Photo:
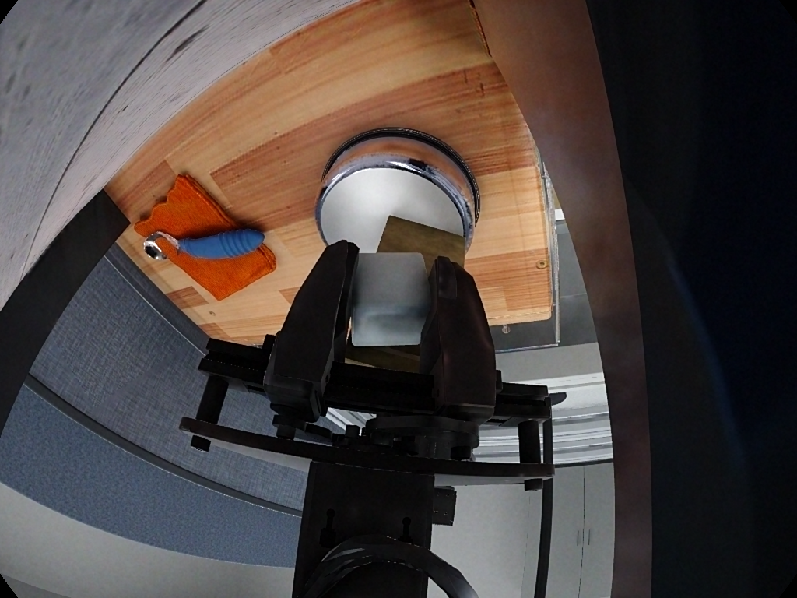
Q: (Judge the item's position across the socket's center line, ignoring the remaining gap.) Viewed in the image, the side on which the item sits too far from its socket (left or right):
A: Left

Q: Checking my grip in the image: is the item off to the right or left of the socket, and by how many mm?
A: Left, 9.3 mm

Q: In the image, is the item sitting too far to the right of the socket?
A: No

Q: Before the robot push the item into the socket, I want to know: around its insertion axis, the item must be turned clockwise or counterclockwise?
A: Clockwise

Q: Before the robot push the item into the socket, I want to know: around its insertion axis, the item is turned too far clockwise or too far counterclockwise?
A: Too far counterclockwise

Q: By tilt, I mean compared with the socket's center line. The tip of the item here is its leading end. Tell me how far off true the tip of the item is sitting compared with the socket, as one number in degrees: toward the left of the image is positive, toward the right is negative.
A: -5°

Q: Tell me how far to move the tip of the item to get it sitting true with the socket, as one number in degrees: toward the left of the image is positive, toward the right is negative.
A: 5°

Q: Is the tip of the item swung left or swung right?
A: It's swung right.

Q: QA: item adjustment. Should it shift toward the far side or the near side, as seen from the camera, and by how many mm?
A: Far side, 4.6 mm

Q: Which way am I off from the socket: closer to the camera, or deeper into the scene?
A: Closer to the camera.

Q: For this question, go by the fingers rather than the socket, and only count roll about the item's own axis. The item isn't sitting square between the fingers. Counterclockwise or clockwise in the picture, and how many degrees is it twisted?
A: Counterclockwise, 11°

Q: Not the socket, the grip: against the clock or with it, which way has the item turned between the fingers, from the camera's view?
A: against

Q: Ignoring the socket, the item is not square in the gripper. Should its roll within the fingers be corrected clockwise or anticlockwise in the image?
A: Clockwise
